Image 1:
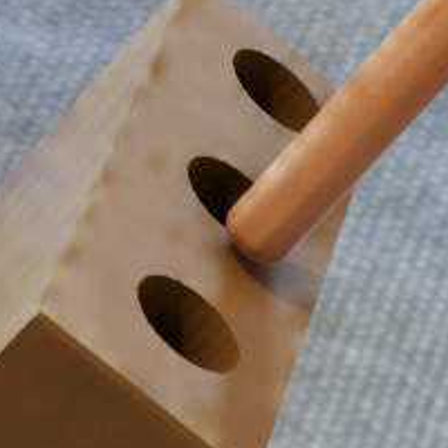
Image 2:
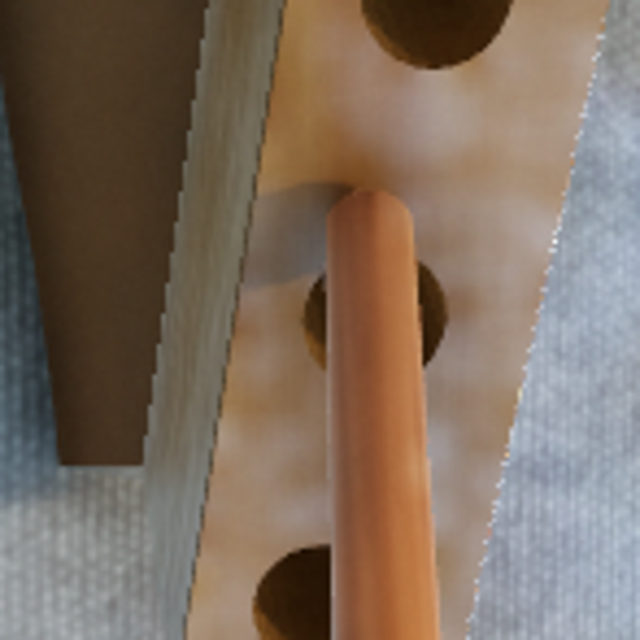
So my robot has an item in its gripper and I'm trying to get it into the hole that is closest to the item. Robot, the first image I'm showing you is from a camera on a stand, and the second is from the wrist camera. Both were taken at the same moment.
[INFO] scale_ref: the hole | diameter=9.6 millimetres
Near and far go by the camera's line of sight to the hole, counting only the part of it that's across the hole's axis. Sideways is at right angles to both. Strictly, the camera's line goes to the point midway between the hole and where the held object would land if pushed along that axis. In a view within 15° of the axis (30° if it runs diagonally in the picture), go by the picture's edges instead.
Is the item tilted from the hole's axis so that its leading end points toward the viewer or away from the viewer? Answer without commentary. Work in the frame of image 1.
toward

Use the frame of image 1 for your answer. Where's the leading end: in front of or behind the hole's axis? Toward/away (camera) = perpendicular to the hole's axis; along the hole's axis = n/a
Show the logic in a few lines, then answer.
Image 1: leading end at (244, 248), hole at (236, 201)
Image 2: leading end at (368, 216), hole at (375, 319)
Let g be the gap along the axis, d the offset away from image 1's camera, and s the offset to the right in image 1
s ≈ 3.0 mm
In image 1 it looks -2.2 mm out along the axis: 0.9 g + 0.43 d = -2.2
In image 2 it looks 1.5 mm across the axis (right is positive): -0.6 d - 0.8 s = 1.5
Solving: g = 0.7 mm, d = -6.5 mm
=> in front

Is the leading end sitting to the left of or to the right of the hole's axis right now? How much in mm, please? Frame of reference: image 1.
3.0 mm right

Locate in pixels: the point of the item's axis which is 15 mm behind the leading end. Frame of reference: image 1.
(374, 107)

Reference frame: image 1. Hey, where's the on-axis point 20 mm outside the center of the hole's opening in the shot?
(395, 31)

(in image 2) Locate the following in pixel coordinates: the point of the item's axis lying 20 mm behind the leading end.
(377, 418)

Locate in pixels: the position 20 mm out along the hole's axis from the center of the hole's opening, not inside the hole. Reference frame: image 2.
(413, 447)

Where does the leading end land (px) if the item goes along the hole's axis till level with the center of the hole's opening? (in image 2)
(367, 212)

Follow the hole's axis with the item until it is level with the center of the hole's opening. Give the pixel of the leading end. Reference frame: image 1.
(239, 254)
